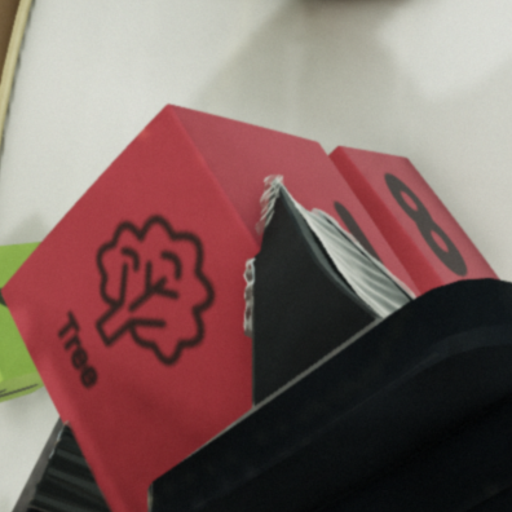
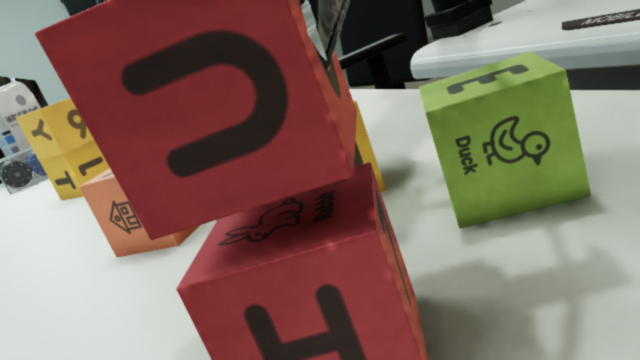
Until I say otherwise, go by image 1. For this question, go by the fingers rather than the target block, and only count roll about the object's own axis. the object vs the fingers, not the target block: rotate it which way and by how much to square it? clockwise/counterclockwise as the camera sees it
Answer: counterclockwise, 2°

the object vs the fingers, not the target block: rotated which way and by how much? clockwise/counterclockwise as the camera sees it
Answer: clockwise, 2°

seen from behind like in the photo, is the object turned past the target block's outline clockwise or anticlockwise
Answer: clockwise

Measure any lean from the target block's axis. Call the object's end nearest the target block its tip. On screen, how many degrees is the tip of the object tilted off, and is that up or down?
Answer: 3°, down
